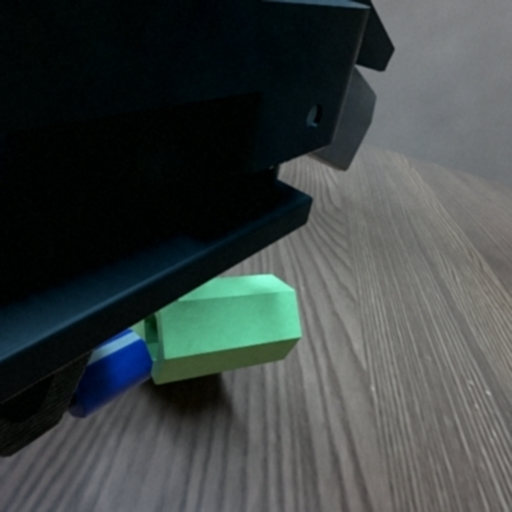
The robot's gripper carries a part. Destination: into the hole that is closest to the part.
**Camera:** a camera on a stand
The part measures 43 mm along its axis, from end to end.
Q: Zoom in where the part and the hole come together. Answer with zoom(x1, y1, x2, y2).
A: zoom(60, 230, 220, 390)
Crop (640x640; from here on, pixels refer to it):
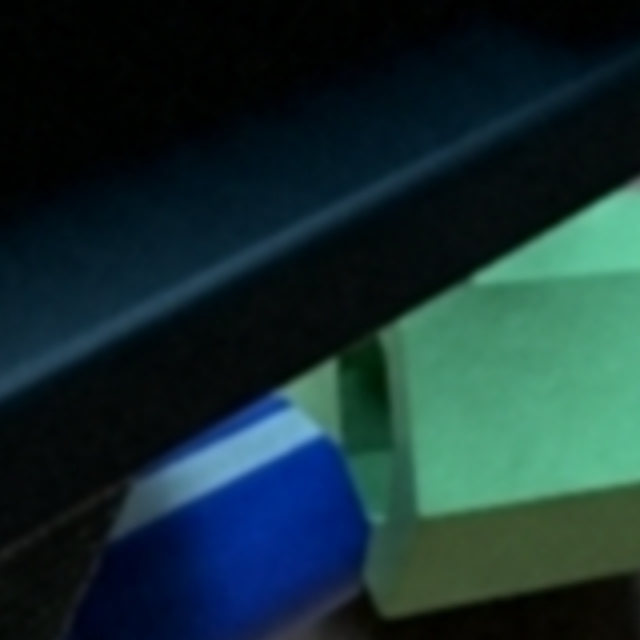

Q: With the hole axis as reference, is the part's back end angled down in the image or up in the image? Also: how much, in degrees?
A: 18° down

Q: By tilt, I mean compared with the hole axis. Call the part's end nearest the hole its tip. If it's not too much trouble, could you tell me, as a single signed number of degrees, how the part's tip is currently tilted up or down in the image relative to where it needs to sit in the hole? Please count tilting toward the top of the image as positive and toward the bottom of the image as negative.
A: +18°

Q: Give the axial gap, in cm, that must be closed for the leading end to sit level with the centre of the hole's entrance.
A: 0.54 cm

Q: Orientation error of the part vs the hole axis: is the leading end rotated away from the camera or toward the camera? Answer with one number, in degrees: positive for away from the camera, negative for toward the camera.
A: 19

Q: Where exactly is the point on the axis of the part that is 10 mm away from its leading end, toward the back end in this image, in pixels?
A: (191, 555)

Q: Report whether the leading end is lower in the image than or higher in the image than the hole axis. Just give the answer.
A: lower

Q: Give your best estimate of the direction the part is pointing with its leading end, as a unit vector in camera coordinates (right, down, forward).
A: [0.60, -0.26, 0.76]

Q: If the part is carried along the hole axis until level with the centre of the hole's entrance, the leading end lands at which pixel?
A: (368, 485)

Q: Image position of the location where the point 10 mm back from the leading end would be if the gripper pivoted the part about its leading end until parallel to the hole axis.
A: (169, 515)

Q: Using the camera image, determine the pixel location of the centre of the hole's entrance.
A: (363, 410)

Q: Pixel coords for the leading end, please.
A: (301, 495)
